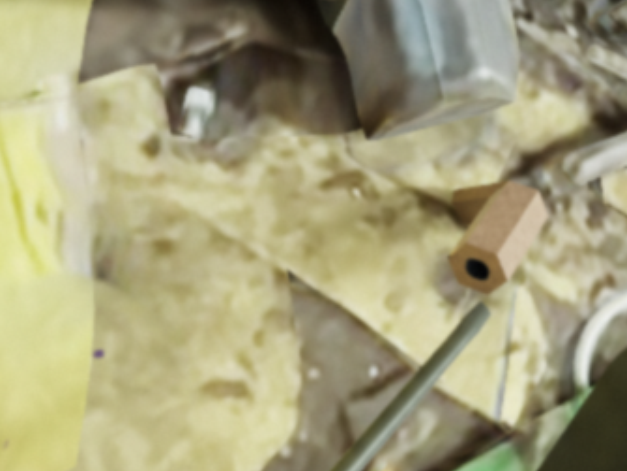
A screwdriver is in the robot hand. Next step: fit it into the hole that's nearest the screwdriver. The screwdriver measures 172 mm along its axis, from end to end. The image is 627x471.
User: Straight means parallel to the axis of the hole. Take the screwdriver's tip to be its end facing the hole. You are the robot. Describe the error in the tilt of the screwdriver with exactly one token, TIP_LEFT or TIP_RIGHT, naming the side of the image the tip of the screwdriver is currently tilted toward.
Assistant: TIP_RIGHT
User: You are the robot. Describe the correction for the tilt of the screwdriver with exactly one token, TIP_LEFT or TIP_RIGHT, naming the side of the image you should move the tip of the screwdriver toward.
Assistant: TIP_LEFT
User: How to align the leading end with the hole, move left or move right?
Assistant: Left
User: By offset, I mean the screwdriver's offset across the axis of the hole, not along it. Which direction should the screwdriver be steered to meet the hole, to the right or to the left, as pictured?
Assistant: It should be steered to the left.
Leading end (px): (485, 307)
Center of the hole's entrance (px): (477, 269)
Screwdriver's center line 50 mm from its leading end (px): (376, 434)
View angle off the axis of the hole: 44°
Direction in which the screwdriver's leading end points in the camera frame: [0.60, -0.54, 0.59]
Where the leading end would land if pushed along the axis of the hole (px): (500, 284)
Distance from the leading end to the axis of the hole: 7 mm
